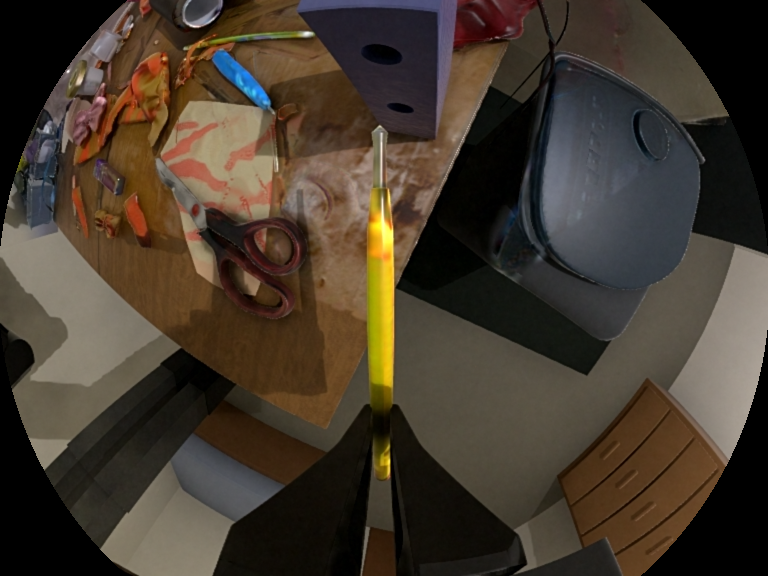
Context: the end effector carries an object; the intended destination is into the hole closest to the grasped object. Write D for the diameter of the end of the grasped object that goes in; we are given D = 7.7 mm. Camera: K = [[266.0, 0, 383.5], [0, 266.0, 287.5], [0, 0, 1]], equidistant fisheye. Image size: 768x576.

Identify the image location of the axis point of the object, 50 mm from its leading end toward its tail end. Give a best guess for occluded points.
[380, 294]
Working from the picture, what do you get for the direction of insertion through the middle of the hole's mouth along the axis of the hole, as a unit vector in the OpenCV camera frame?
[0.21, -0.92, -0.32]
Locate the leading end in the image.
[379, 125]
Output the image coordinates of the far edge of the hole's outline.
[379, 64]
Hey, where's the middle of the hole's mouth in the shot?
[381, 55]
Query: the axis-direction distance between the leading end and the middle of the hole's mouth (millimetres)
23 mm
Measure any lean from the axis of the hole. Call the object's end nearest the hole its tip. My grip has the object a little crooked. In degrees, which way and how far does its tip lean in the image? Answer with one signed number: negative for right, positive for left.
12°
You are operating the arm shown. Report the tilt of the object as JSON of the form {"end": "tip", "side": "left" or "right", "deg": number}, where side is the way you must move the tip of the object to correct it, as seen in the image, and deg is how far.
{"end": "tip", "side": "right", "deg": 12}
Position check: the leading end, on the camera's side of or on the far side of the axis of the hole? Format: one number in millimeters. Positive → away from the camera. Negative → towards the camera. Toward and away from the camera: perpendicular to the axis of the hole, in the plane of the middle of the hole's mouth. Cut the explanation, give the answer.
0
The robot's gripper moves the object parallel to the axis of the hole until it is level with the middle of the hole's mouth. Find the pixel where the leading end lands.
[396, 58]
